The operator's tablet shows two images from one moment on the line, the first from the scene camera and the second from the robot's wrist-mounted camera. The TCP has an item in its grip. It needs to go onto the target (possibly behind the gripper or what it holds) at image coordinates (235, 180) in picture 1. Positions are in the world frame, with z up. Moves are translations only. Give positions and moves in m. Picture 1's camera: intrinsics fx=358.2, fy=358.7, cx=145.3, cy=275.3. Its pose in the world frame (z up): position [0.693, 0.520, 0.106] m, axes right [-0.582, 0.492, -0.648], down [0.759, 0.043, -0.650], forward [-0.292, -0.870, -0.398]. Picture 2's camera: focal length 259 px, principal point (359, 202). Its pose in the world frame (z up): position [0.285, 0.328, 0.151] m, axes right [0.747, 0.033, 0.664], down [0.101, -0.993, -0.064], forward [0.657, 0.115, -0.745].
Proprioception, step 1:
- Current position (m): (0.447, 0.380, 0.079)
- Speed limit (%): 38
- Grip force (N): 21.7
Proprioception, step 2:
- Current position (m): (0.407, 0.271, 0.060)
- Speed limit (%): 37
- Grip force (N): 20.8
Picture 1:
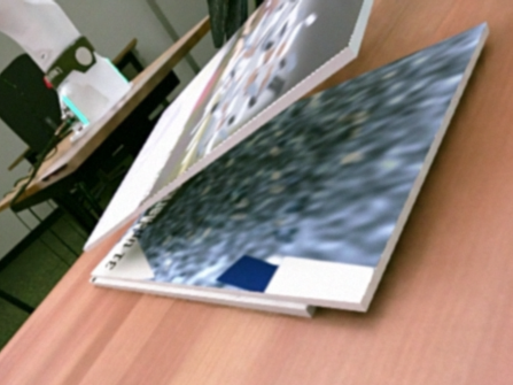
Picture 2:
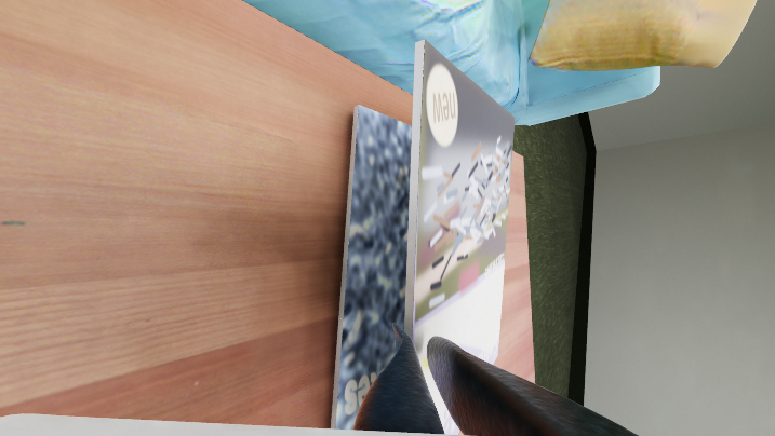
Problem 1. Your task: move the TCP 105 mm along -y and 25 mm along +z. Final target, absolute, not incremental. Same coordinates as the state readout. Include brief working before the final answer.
Now at (0.407, 0.271, 0.060)
Move by (0.000, -0.105, 0.025)
x: 0.407 + 0.000 = 0.407
y: 0.271 - 0.105 = 0.166
z: 0.060 + 0.025 = 0.085
Answer: (0.407, 0.166, 0.085)
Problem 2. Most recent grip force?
20.8 N
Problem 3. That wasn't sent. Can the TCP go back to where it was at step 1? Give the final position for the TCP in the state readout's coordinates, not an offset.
(0.447, 0.380, 0.079)
